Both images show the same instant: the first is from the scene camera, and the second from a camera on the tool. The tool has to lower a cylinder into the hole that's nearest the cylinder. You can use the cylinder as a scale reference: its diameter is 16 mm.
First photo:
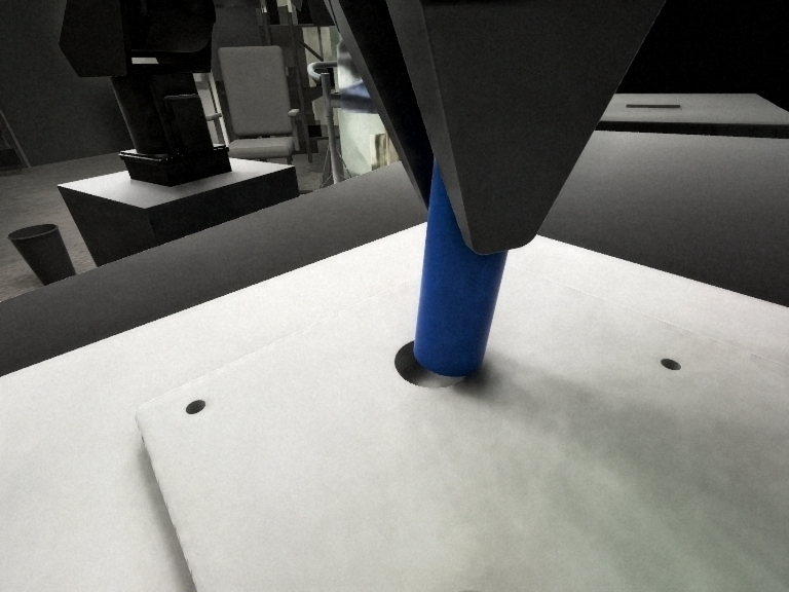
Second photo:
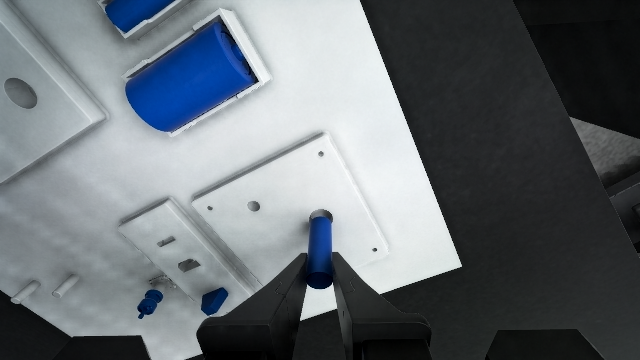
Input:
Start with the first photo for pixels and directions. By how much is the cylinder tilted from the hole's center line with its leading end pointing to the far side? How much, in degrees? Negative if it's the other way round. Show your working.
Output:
If it were straight, the cylinder would be seen about 50° from end-on
It's seen about 52° from end-on
Its back end leans 52 - 50 = 2° to the far side, so its leading end points to the near side
=> -2
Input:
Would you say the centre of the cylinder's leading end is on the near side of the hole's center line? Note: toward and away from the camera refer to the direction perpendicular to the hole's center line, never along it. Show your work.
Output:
The first photo: leading end at (447, 354), hole at (432, 360)
The second photo: leading end at (320, 224), hole at (321, 219)
Let g be the gap along the axis, d the offset away from the first photo's camera, and s the offset to the right in the first photo
s ≈ 3.6 mm
In the first photo it looks 1.5 mm out along the axis: 0.76 g + 0.65 d - 0.02 s = 1.5
In the second photo it looks -0.2 mm across the axis (right is positive): 0.94 d - 0.35 s = -0.2
Solving: g = 1.1 mm, d = 1.1 mm
=> no
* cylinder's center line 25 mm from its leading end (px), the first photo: (464, 255)
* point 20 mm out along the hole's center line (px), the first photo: (433, 285)
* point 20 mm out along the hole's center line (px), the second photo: (320, 236)
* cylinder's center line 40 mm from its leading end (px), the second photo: (319, 268)
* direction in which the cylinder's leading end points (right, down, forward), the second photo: [0.02, -0.54, 0.84]
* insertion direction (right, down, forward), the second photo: [0.01, -0.46, 0.89]
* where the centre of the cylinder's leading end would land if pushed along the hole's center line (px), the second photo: (320, 223)
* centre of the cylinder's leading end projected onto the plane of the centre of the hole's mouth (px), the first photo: (447, 358)
